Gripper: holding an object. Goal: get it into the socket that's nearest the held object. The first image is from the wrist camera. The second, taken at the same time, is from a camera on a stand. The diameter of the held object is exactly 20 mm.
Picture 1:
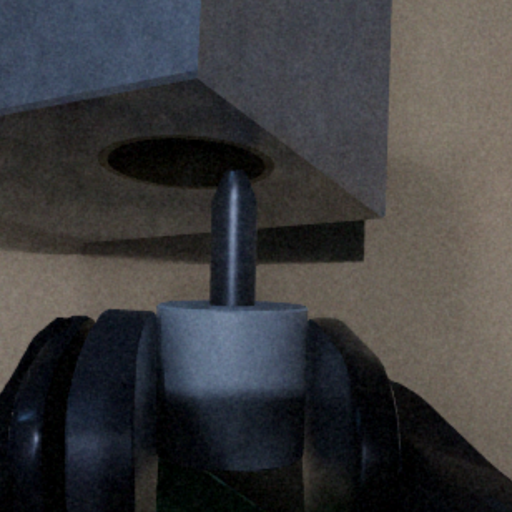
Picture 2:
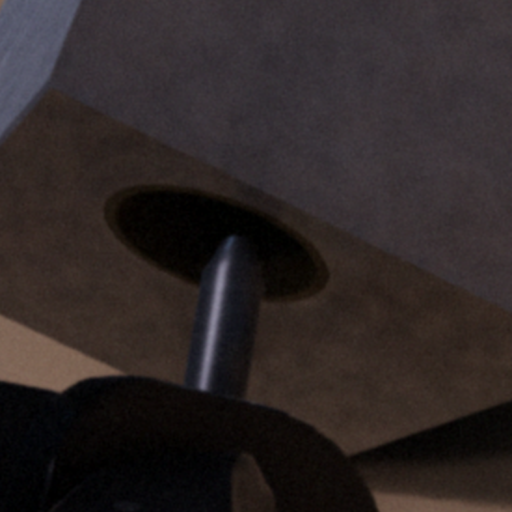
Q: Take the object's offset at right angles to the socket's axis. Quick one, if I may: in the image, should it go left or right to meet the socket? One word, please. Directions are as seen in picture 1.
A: left

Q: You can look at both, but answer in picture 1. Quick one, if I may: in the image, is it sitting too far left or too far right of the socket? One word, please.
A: right

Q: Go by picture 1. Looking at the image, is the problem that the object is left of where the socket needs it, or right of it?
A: It's right of it.

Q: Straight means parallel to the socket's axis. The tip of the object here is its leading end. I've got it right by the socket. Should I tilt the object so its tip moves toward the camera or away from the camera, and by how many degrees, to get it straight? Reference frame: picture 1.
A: Tip away from the camera, 12°

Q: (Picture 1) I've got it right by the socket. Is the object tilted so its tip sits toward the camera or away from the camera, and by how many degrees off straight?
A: Tip toward the camera, 12°

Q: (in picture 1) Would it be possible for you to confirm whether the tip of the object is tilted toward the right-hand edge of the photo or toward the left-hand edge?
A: It is tilted toward the left-hand edge.

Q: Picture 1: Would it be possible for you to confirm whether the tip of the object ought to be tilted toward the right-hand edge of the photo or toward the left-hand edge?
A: It ought to be tilted toward the right-hand edge.

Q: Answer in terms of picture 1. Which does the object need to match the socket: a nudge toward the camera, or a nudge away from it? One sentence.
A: It needs a nudge away from the camera.

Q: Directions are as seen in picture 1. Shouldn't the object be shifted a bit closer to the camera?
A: No
